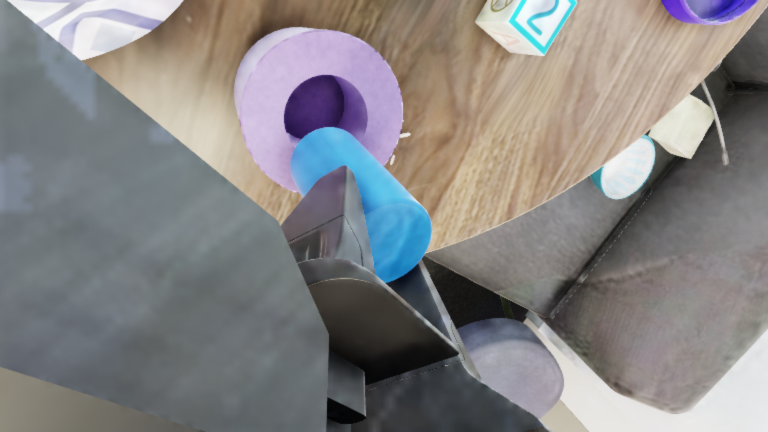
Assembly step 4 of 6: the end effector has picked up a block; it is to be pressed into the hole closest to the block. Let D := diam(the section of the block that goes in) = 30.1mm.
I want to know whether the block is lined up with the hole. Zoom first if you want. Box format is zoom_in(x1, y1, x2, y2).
zoom_in(200, 20, 520, 340)
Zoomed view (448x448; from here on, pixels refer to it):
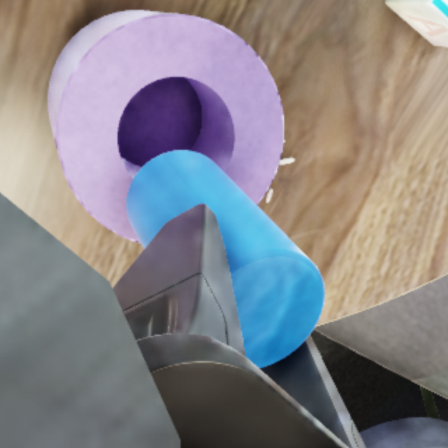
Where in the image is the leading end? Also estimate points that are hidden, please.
(177, 199)
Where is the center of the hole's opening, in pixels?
(178, 139)
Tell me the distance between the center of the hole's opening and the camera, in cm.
17.4 cm
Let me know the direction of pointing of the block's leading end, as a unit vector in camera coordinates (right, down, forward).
[-0.40, -0.50, 0.77]
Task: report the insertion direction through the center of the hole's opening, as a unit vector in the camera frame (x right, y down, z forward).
[-0.34, -0.39, 0.86]
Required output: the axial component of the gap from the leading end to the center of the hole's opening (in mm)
4
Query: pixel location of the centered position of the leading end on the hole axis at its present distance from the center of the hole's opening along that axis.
(181, 142)
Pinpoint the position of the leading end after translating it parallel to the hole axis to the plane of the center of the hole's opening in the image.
(173, 195)
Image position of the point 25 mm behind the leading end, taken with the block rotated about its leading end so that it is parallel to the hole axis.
(200, 228)
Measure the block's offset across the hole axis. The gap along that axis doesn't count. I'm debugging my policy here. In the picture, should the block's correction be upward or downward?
Upward
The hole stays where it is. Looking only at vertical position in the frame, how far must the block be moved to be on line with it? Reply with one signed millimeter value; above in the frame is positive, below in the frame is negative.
+16 mm
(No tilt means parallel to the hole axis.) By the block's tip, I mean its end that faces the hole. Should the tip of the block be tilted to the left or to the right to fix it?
The tip should be tilted to the right.
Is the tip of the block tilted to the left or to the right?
The tip is tilted to the left.
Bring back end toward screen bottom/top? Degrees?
Toward screen top, 8°
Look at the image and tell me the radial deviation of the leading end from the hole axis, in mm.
16
